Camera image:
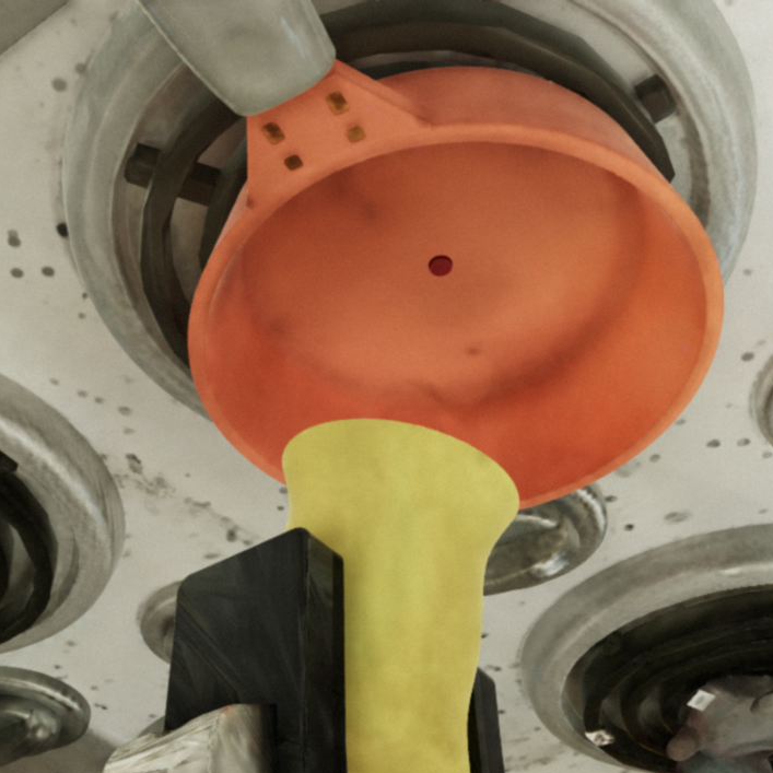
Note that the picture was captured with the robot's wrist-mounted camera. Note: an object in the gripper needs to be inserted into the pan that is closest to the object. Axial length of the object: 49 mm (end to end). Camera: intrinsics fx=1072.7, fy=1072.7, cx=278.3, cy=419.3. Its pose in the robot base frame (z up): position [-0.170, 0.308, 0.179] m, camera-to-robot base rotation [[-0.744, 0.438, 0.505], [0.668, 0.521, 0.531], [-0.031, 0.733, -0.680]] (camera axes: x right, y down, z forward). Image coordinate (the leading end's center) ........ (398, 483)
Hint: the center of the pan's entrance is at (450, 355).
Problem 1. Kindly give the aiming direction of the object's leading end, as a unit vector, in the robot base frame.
[-0.29, 0.01, -0.96]
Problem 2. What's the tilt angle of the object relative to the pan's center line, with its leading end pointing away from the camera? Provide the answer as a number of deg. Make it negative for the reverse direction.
-9
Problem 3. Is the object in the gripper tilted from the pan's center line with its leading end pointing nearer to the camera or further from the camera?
Nearer
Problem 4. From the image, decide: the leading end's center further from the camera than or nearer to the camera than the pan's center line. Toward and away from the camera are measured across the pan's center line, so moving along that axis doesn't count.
Nearer
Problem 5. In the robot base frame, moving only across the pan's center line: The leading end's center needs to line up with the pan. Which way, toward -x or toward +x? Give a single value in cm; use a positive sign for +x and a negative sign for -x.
-0.36
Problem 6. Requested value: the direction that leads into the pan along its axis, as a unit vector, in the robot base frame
[0.00, 0.00, -1.00]
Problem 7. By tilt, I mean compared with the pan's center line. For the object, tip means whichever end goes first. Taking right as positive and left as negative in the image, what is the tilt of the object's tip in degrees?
14°
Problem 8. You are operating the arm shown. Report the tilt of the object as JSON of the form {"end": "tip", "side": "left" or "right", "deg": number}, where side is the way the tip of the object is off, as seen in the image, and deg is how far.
{"end": "tip", "side": "right", "deg": 14}
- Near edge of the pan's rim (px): (437, 144)
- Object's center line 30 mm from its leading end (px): (355, 680)
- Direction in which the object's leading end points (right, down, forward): [0.25, -0.82, 0.51]
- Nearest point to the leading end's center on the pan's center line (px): (467, 513)
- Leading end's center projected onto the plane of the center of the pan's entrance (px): (389, 325)
